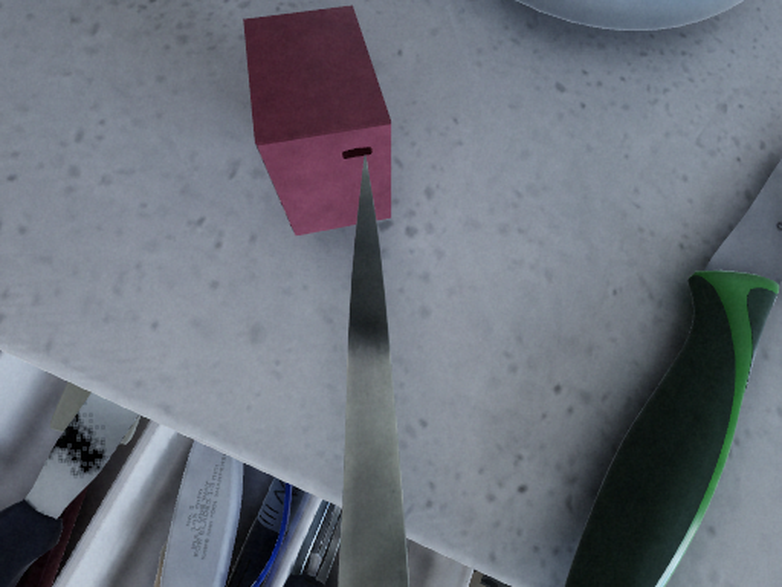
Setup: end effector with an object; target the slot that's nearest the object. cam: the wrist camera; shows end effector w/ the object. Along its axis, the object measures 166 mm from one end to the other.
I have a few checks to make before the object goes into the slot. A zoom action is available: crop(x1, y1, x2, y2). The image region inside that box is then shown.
crop(200, 30, 510, 340)
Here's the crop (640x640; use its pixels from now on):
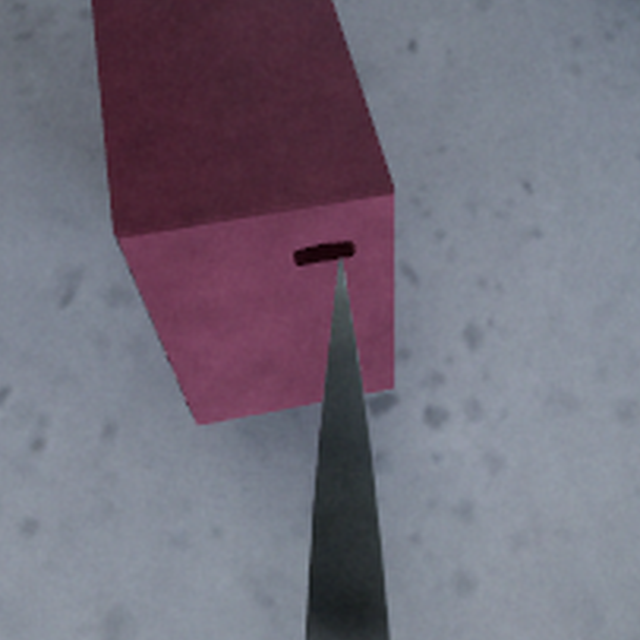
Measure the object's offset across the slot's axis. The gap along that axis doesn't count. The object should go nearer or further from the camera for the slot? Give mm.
Further, 3.9 mm.
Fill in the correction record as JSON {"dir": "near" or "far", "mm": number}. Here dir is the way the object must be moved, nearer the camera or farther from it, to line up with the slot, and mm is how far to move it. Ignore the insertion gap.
{"dir": "far", "mm": 3.9}
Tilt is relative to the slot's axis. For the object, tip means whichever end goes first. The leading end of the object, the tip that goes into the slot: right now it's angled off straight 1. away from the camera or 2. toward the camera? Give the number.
2
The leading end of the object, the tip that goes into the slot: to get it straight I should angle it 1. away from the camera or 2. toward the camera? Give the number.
1
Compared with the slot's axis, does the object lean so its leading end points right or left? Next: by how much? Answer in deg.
Right, 12°
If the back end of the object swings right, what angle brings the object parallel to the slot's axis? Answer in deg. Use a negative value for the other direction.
12
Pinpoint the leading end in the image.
[340, 259]
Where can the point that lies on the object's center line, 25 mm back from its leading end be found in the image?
[345, 574]
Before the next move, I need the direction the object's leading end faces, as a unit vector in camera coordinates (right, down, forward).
[-0.03, -0.96, 0.28]
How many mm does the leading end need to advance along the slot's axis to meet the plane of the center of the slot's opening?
5.3 mm
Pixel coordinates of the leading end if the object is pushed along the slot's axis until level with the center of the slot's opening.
[328, 211]
